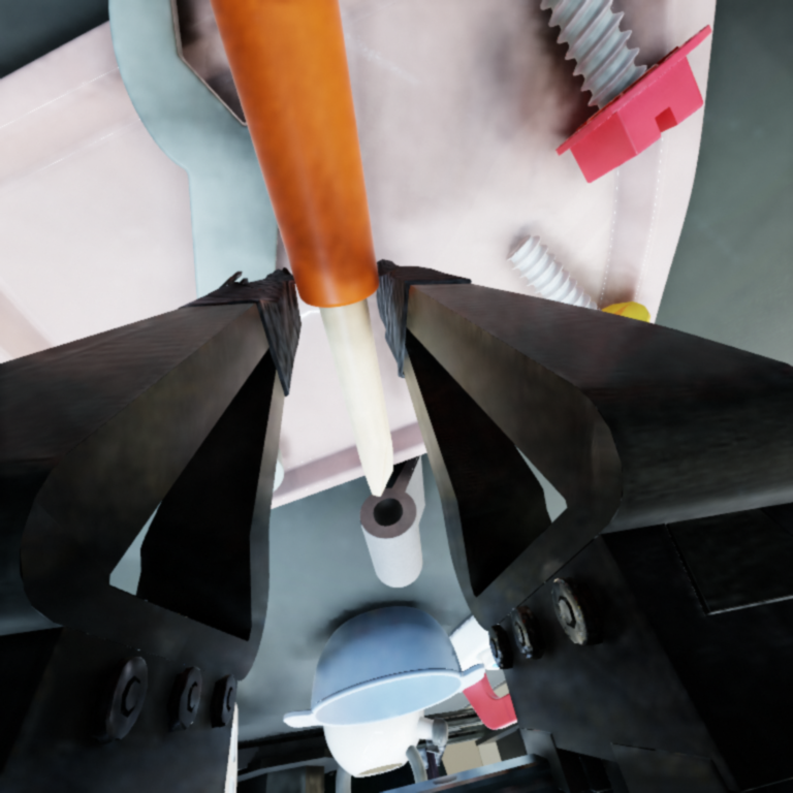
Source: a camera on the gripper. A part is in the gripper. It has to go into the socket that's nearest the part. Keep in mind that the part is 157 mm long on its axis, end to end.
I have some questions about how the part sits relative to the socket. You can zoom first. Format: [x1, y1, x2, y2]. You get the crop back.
[290, 380, 500, 590]
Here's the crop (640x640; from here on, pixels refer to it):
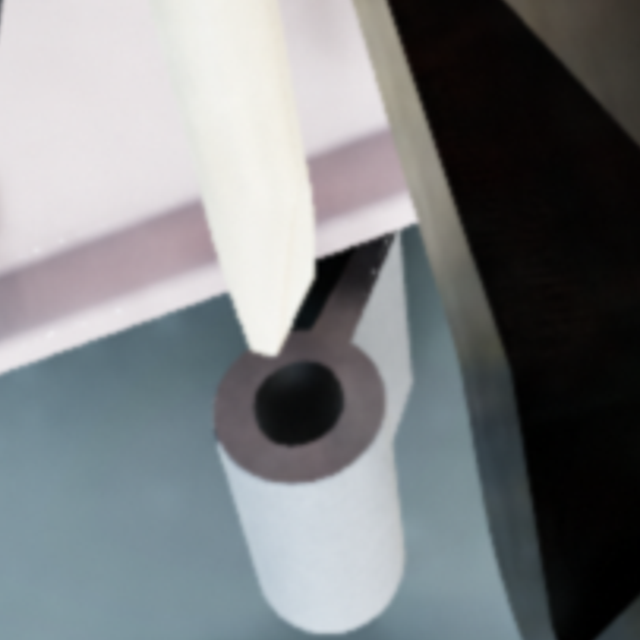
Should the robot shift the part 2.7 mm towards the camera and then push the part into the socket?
No. That move goes the wrong way. Shift the part 2.7 mm away from the camera. Then push it straight in.
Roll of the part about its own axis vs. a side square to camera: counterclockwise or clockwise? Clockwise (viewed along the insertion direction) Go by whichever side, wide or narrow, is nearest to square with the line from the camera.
Clockwise
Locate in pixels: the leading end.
[283, 313]
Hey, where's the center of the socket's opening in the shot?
[298, 402]
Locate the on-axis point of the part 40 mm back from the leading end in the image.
[231, 79]
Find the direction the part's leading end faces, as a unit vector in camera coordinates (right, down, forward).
[0.11, 0.77, 0.63]
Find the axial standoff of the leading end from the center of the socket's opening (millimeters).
23.8 mm
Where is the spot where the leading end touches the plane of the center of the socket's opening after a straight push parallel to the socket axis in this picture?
[304, 418]
